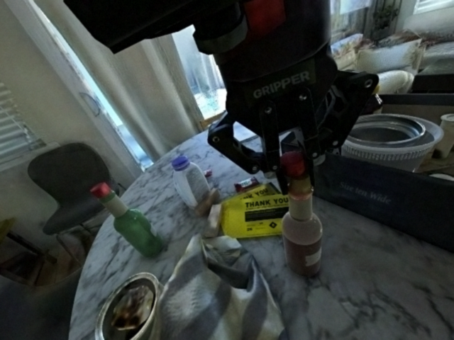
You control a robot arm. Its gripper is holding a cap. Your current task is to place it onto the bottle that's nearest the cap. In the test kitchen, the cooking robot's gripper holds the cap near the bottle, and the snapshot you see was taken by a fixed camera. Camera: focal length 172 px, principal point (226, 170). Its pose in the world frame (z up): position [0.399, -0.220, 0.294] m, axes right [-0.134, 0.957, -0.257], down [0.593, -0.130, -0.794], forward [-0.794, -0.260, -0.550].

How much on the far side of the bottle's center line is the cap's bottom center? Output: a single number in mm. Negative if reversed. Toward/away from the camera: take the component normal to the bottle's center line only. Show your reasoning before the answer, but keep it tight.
Bottom at (292, 169), bottle at (299, 174)
Gap along the axis ≈ 1.7 mm
Pushed straight on, it lands at (292, 170)
Its miss has a component of 4.1 px away from the camera
Scale that way ≈ 0.6 px/mm
Offset = 4.1 / 0.6 = 6.8 mm
So: 6.8
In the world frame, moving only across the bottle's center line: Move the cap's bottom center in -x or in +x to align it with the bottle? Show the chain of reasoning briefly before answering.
Move right ≈ 6.1 mm, along [0.14, 0.99, 0.00]
Move away from the camera ≈ -6.9 mm, along [-0.99, 0.14, 0.00]
x: 6.1 × 0.14 + -6.9 × -0.99 = 7.7 mm
So: +x
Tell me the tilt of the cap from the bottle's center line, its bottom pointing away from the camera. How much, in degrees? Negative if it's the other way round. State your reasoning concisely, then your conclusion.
If it were straight, the cap would be seen about 53° from end-on
It's seen about 49° from end-on
Its top leans 53 - 49 = 4° towards the camera, so its bottom points away from the camera
So: 4
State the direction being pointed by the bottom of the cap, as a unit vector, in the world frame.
[-0.05, 0.11, -0.99]
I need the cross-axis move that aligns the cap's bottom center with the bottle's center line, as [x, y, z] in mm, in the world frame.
[7.8, 5.0, 0.0]
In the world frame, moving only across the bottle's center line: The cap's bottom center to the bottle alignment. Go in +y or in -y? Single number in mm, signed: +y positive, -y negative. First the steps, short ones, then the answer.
Move right ≈ 6.1 mm, along [0.14, 0.99, 0.00]
Move away from the camera ≈ -6.9 mm, along [-0.99, 0.14, 0.00]
y: 6.1 × 0.99 + -6.9 × 0.14 = 5.1 mm
So: 5.1
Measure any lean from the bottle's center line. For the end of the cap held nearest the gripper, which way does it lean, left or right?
left
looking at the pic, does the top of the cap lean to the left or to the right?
left
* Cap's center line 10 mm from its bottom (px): (291, 161)
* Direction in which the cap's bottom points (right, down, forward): [0.37, 0.74, 0.56]
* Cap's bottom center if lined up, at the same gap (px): (299, 173)
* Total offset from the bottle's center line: 9.2 mm
